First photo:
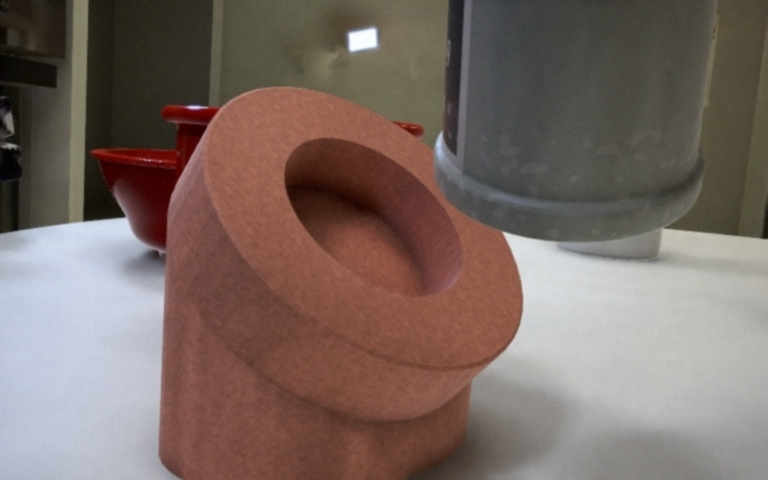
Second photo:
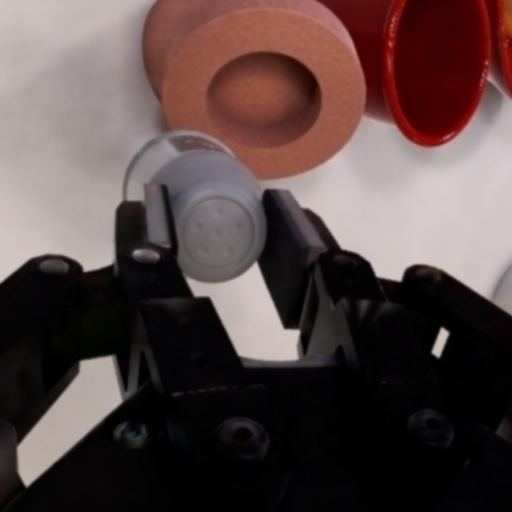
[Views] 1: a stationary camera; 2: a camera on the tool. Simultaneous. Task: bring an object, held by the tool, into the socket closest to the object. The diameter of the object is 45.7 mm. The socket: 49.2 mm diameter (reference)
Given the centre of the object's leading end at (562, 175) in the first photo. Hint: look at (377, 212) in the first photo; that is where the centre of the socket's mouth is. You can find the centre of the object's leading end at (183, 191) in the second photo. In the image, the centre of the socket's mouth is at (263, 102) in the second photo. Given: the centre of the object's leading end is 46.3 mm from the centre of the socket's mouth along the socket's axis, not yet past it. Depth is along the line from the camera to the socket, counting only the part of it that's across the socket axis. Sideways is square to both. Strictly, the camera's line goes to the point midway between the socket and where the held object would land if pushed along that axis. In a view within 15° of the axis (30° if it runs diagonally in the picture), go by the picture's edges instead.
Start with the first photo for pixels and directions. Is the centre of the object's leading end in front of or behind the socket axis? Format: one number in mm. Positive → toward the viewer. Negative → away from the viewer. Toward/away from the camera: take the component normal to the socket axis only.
22
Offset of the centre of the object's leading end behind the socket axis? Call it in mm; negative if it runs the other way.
-22
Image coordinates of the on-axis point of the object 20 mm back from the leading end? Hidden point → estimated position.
(572, 68)
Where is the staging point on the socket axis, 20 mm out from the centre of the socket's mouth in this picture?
(424, 153)
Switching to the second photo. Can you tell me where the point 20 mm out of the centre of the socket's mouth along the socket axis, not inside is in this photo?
(266, 131)
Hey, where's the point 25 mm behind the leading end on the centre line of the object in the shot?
(192, 202)
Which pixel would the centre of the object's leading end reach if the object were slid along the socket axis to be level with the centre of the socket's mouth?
(190, 117)
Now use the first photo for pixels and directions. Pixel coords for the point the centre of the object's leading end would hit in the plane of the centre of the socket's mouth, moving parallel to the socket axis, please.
(419, 324)
